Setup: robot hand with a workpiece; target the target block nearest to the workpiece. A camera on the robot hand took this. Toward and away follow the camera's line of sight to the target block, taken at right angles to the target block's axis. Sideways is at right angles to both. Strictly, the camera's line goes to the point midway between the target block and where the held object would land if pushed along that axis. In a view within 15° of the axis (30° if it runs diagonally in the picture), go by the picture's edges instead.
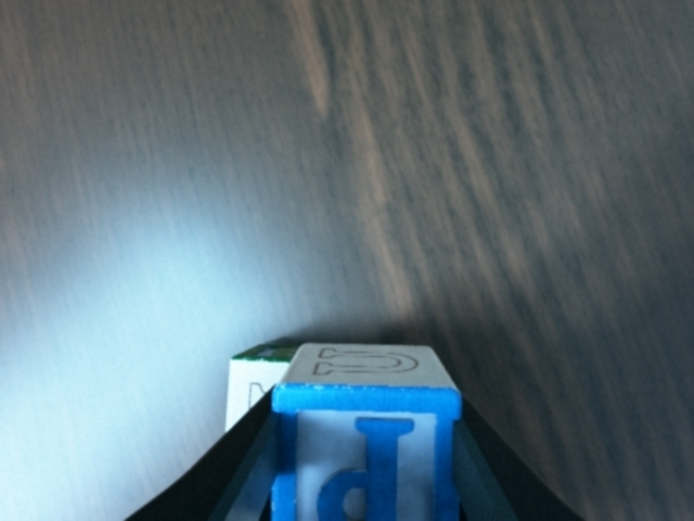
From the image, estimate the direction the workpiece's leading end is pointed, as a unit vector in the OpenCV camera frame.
[0.04, -0.04, 1.00]
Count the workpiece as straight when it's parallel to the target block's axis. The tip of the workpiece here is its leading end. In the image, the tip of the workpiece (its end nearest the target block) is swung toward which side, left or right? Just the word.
left
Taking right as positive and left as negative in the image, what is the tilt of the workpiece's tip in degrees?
-2°
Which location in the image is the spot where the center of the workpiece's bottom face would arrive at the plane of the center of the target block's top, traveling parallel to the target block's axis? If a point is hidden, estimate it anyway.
[365, 401]
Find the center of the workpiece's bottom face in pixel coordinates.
[365, 410]
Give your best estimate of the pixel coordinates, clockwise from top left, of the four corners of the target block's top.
[229, 355], [349, 362], [343, 490], [221, 482]
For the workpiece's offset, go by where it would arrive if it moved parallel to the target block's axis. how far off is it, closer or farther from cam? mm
closer, 11.5 mm
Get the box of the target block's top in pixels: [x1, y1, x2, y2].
[221, 355, 349, 490]
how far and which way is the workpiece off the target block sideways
16.7 mm right
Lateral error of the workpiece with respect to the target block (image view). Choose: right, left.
Right
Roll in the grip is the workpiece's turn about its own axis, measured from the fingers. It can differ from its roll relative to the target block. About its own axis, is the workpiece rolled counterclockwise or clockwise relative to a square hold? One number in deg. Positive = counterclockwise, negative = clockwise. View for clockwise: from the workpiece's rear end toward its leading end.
1
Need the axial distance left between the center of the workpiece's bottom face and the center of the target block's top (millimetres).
7.7 mm
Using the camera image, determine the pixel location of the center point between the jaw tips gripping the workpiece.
[366, 409]
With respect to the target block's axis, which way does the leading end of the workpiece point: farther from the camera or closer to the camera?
closer
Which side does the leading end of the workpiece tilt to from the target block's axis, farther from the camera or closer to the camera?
closer
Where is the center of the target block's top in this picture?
[285, 422]
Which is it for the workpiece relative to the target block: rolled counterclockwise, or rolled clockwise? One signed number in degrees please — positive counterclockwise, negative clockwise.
1
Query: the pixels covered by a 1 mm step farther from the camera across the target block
4.1
